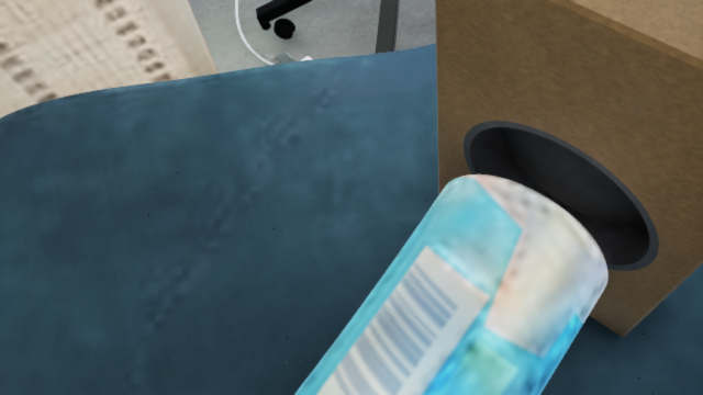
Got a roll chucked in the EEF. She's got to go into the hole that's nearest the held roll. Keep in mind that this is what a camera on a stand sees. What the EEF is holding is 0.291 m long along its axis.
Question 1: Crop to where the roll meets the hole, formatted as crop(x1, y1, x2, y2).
crop(313, 5, 703, 395)
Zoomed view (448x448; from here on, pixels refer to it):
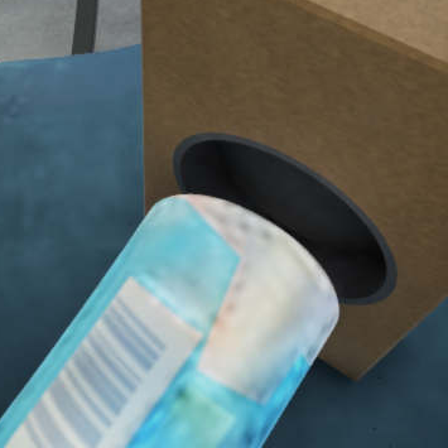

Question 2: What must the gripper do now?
Swing the roll's rear end 3.0 degrees to the left and 3.7 degrees further from the camera, pivoting on its leading end. Then slide it straight in.

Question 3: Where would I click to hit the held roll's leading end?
[243, 259]

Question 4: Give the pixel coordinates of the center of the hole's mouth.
[274, 222]

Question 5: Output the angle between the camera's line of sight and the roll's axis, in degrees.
63.1 degrees

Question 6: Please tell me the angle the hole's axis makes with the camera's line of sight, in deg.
63.1 degrees

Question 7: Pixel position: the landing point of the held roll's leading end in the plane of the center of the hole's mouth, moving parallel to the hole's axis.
[272, 221]

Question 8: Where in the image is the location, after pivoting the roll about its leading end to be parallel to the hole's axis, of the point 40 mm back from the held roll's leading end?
[136, 399]

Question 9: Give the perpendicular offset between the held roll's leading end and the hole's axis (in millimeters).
0.6 mm
